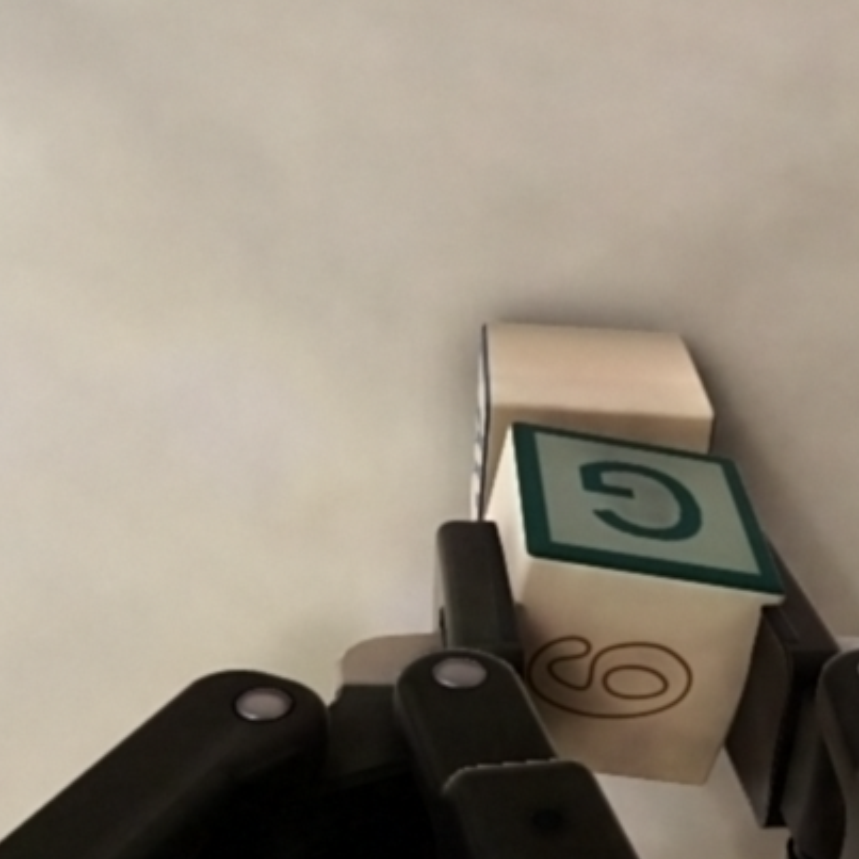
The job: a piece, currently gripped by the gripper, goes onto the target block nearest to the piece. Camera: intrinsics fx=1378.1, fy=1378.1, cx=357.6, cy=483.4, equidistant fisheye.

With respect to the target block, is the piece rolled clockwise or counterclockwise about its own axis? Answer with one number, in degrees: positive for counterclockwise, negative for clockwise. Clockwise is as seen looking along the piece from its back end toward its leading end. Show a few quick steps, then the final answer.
Across its leading end, its midline runs from (484, 517) to (703, 552)
Matched to the target block, that would run from (482, 531) to (706, 539)
So it's rolled about 8° clockwise
Final answer: -8
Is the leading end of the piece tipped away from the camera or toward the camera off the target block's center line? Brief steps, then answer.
If it were straight, the piece would be seen about 30° from end-on
It's seen about 34° from end-on
Its back end leans 34 - 30 = 4° away from the camera, so its leading end points toward the camera
Final answer: toward
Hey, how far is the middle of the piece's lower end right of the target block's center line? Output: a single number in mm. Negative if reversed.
0.0
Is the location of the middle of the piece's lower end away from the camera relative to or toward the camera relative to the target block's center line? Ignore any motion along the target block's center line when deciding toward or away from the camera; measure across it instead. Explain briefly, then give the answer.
Leading end at (595, 535), target block at (591, 511)
Gap along the axis ≈ 2.9 mm
Pushed straight on, it lands at (594, 524)
Its miss has a component of 13.2 px away from the camera
Scale that way ≈ 6.63 px/mm
Offset = 13.2 / 6.63 = 2.0 mm
Final answer: away
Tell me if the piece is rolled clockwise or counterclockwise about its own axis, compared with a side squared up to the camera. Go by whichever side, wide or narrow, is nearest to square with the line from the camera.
clockwise
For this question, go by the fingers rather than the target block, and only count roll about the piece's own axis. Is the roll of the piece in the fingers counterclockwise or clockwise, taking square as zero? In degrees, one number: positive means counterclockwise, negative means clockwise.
-8
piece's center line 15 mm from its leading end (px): (609, 602)
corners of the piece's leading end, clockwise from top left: (510, 417), (736, 456), (671, 640), (460, 609)
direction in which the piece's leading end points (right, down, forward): [0.03, -0.52, 0.86]
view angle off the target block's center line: 29 deg
